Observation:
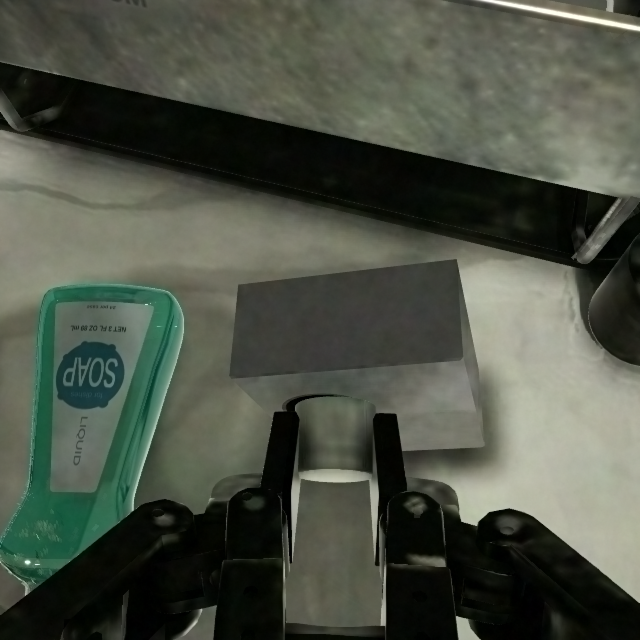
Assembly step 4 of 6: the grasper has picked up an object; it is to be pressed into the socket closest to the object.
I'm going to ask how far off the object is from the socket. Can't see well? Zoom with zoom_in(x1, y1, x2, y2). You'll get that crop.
zoom_in(240, 330, 430, 520)
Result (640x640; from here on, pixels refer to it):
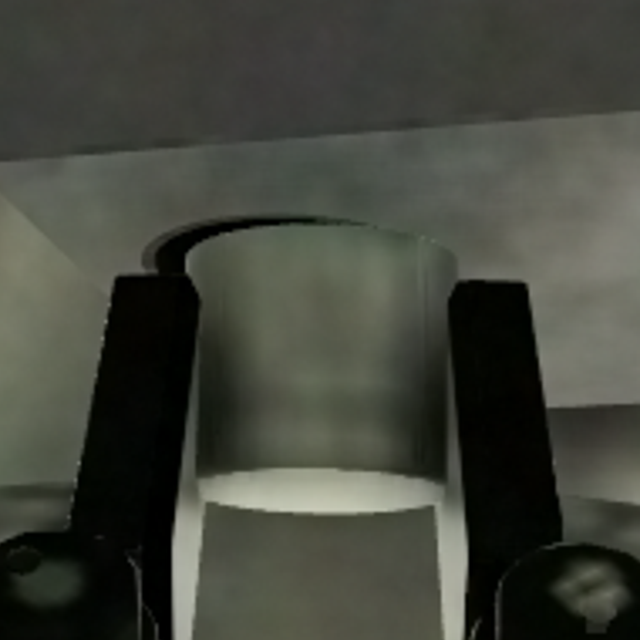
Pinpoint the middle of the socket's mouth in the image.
(287, 266)
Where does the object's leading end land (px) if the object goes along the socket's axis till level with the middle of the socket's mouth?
(323, 202)
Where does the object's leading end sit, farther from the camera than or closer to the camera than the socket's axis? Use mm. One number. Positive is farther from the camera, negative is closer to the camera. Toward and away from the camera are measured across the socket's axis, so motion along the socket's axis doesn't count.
-16
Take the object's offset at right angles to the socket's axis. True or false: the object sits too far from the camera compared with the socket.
False
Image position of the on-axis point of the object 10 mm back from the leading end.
(320, 380)
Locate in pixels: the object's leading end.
(322, 260)
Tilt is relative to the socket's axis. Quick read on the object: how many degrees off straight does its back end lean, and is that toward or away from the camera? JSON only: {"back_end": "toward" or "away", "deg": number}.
{"back_end": "away", "deg": 4}
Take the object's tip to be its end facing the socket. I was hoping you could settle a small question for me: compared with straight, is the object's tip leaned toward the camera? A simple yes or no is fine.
Yes
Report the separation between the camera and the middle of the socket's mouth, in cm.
21.1 cm
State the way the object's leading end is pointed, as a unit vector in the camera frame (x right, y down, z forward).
[0.02, -0.92, 0.38]
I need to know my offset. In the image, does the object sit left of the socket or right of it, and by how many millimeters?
Right of it, 3 mm
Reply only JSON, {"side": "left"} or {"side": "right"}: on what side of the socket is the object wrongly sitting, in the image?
{"side": "right"}
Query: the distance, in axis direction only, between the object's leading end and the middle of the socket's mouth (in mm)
5
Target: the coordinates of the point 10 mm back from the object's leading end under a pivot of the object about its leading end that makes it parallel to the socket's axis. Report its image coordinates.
(319, 377)
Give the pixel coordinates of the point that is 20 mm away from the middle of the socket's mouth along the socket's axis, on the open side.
(280, 485)
